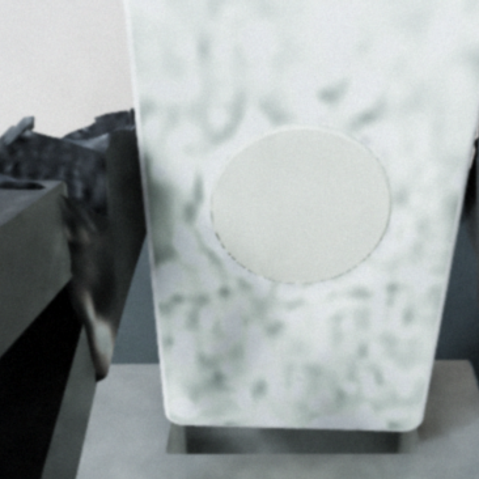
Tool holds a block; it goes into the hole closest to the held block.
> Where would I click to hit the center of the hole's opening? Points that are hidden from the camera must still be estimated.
[291, 413]
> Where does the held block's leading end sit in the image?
[292, 381]
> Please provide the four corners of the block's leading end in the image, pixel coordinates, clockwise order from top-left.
[183, 335], [408, 339], [419, 434], [167, 426]
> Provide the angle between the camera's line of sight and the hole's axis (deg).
56°
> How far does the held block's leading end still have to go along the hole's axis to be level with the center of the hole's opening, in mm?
5.7 mm
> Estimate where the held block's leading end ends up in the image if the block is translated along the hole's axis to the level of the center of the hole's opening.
[292, 412]
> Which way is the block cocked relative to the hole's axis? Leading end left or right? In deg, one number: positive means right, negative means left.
-1
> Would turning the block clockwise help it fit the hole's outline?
No.
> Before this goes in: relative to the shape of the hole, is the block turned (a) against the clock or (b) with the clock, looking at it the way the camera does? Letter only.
b
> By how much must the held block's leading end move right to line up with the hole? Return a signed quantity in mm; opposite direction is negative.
-0.3
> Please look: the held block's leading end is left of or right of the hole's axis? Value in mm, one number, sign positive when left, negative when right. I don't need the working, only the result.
-0.3
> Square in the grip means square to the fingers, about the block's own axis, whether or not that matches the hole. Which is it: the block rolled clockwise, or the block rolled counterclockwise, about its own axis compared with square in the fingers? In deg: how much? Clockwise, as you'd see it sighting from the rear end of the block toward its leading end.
clockwise, 1°
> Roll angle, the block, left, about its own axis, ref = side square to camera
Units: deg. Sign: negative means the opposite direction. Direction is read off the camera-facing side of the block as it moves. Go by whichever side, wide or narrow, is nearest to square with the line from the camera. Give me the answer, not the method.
0
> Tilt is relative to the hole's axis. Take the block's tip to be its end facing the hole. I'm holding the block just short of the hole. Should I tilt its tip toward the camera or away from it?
Toward the camera.
